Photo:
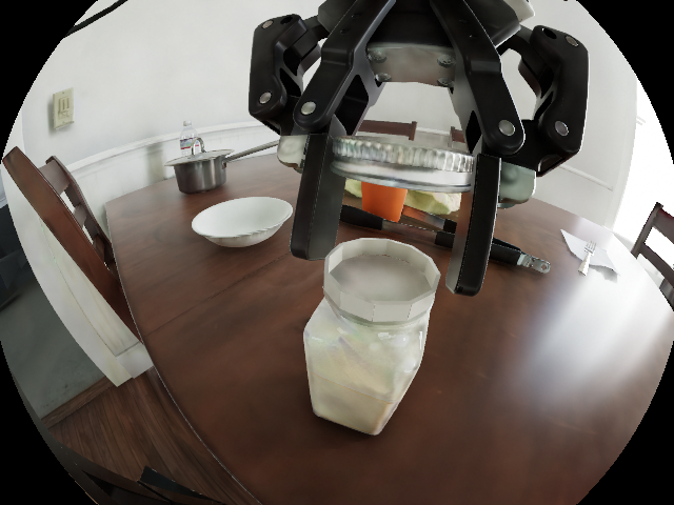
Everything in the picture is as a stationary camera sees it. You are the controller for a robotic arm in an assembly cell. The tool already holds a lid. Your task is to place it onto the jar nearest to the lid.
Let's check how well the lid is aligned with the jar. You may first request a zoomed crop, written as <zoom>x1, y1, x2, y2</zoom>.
<zoom>290, 50, 570, 330</zoom>
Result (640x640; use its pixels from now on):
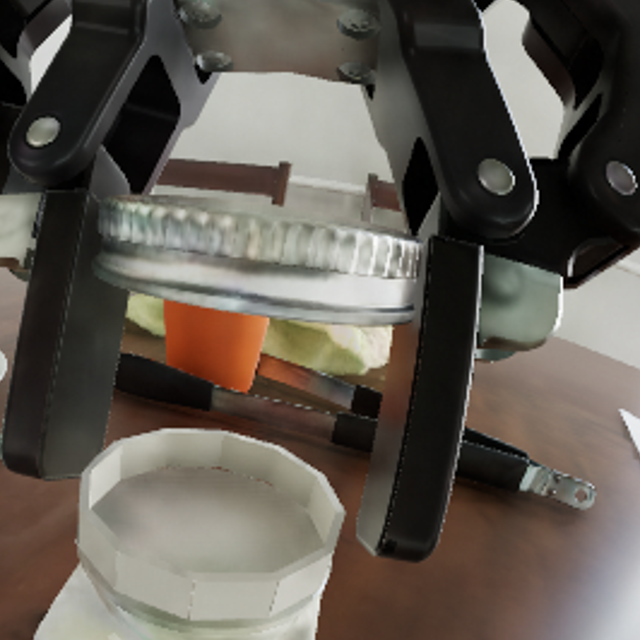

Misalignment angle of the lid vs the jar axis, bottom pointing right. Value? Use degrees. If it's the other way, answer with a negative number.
-0.6

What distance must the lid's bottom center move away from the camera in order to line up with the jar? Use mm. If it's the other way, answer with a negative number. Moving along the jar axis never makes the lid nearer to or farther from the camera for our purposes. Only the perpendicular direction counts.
-9.4

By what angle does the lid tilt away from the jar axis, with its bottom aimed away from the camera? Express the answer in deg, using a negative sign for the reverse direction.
-0.6

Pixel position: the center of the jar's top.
[213, 490]

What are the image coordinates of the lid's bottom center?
[256, 281]

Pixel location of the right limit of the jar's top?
[344, 510]

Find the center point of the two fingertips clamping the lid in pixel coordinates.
[211, 523]

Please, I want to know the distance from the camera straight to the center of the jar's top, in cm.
7.8 cm

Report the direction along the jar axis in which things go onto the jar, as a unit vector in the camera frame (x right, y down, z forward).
[-0.03, 0.86, 0.51]

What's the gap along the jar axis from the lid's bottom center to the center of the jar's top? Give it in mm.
28.1 mm

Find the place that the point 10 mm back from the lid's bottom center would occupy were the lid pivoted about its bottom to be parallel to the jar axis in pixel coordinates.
[263, 208]

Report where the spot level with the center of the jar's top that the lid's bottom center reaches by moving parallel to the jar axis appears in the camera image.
[232, 460]
